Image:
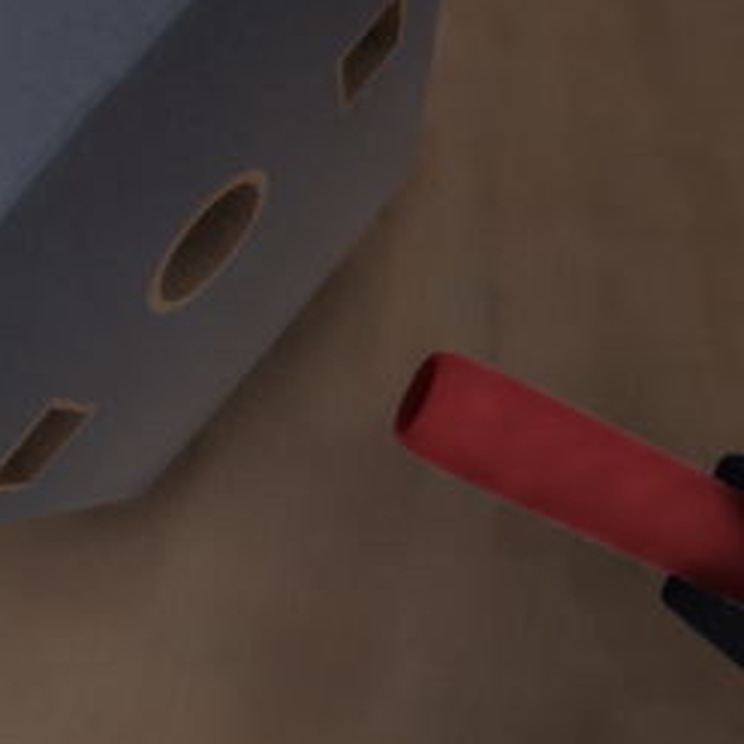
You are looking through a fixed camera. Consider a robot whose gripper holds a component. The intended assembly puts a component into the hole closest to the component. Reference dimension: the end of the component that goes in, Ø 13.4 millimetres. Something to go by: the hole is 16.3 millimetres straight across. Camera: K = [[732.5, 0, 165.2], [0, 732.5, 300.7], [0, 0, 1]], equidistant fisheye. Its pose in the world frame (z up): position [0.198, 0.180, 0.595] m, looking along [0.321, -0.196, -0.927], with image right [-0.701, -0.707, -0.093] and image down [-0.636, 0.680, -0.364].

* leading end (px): (415, 395)
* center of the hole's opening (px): (211, 243)
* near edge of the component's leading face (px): (427, 401)
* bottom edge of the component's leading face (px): (391, 443)
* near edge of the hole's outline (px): (190, 228)
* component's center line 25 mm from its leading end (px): (591, 478)
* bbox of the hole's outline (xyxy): [160, 183, 258, 301]
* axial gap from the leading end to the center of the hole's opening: 28 mm
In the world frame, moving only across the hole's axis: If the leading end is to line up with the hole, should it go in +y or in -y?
+y
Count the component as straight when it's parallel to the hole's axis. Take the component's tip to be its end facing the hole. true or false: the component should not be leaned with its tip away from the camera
false
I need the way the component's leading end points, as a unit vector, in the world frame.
[0.94, 0.33, 0.12]
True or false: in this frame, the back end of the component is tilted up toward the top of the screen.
True
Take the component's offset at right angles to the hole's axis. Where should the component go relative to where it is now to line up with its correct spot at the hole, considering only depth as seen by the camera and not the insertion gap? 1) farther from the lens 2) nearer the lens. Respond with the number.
2
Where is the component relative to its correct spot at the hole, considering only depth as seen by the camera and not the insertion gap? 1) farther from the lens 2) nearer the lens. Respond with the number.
1
